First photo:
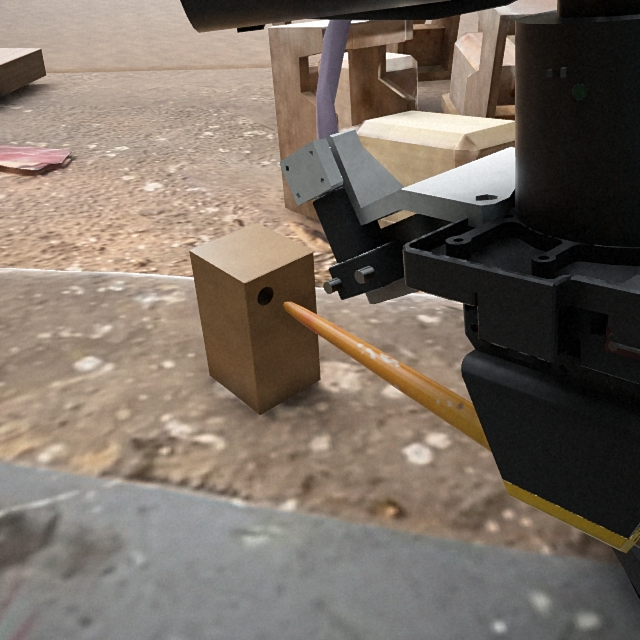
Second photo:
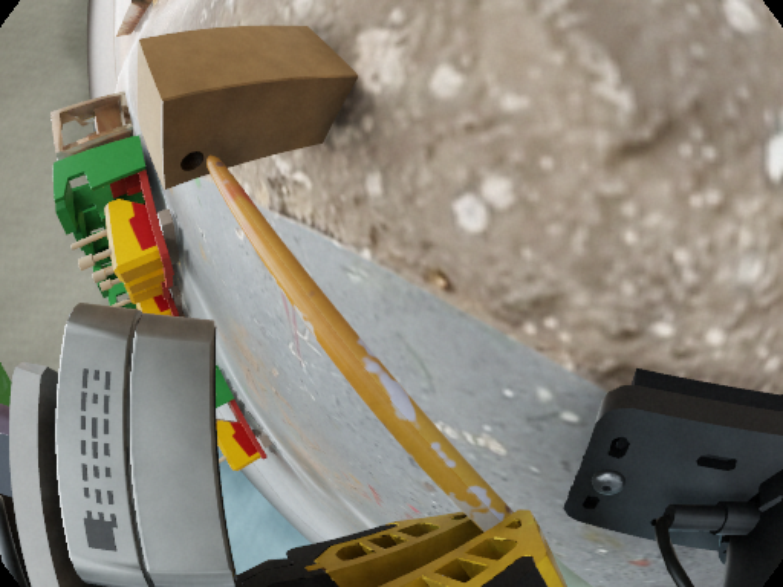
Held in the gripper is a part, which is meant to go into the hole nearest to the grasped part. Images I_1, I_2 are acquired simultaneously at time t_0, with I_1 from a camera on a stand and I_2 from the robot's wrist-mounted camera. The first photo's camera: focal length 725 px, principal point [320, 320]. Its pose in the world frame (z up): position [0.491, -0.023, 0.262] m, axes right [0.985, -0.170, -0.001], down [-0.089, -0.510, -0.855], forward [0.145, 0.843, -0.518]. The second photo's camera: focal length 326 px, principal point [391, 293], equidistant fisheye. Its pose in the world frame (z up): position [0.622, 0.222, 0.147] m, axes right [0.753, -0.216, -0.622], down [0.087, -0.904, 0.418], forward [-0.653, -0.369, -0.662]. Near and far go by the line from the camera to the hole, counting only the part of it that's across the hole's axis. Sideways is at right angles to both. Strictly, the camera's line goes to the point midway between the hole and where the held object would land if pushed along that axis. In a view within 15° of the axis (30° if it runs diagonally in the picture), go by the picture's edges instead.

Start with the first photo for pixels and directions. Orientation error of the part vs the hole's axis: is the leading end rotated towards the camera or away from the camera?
towards
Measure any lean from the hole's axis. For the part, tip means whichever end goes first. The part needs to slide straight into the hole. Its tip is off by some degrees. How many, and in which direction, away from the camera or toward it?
2.7 degrees, toward the camera.
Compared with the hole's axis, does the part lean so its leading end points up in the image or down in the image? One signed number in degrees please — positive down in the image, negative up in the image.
-1.1
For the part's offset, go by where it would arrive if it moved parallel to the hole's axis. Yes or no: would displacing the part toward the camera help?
Yes
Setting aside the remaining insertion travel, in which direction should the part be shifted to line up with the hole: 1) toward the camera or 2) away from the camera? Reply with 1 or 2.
1
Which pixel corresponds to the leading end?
[284, 304]
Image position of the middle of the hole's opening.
[265, 296]
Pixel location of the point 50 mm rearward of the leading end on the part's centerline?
[370, 357]
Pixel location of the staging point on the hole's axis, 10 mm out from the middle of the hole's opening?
[280, 305]
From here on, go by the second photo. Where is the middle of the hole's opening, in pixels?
[192, 161]
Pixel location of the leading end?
[209, 157]
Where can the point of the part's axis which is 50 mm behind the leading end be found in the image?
[295, 282]
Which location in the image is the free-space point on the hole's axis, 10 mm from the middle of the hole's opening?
[202, 181]
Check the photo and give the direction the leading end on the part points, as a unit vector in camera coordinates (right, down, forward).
[-0.62, -0.79, 0.01]
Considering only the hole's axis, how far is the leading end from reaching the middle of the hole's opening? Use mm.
5.7 mm
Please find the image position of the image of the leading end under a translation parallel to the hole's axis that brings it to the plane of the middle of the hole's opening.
[203, 146]
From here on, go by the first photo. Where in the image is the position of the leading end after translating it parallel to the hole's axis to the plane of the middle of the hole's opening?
[276, 299]
